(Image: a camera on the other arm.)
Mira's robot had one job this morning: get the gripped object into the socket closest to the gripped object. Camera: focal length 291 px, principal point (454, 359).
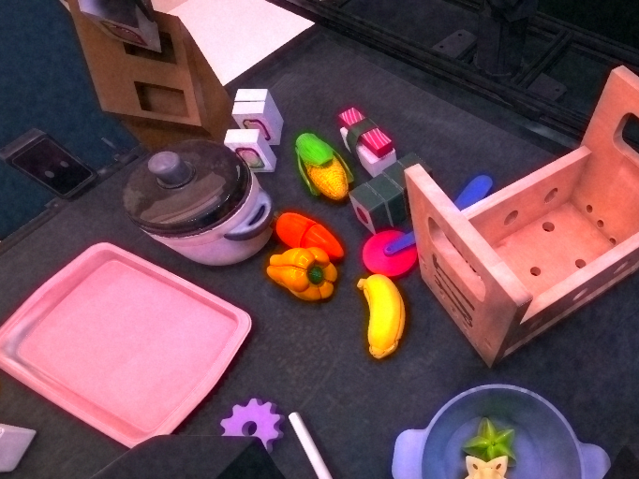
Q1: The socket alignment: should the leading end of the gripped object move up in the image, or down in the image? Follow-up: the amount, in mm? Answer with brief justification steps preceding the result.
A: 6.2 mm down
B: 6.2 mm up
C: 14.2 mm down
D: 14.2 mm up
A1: Leading end at (134, 31), socket at (148, 43)
Gap along the axis ≈ 3.3 mm
Pushed straight in, it lands at (136, 33)
Its miss has a component of 9.2 px up in the image
Scale that way ≈ 1.49 px/mm
Offset = 9.2 / 1.49 = 6.2 mm
So: A

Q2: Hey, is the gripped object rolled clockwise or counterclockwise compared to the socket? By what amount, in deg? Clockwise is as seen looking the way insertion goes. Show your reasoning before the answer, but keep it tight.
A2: Across its leading end, its midline runs from (131, 16) to (136, 45)
Matched to the socket, that would run from (130, 15) to (138, 45)
So it's rolled about 5° clockwise
So: 5° clockwise

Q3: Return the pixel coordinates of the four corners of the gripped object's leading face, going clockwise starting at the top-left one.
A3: (104, 7), (157, 24), (162, 53), (110, 37)

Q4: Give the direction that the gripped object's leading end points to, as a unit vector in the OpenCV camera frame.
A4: [-0.35, -0.35, 0.87]

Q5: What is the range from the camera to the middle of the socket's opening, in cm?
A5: 50.6 cm

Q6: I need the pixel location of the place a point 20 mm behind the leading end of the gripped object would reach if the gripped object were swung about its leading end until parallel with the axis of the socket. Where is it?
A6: (120, 17)

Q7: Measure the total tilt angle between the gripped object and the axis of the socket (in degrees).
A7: 1
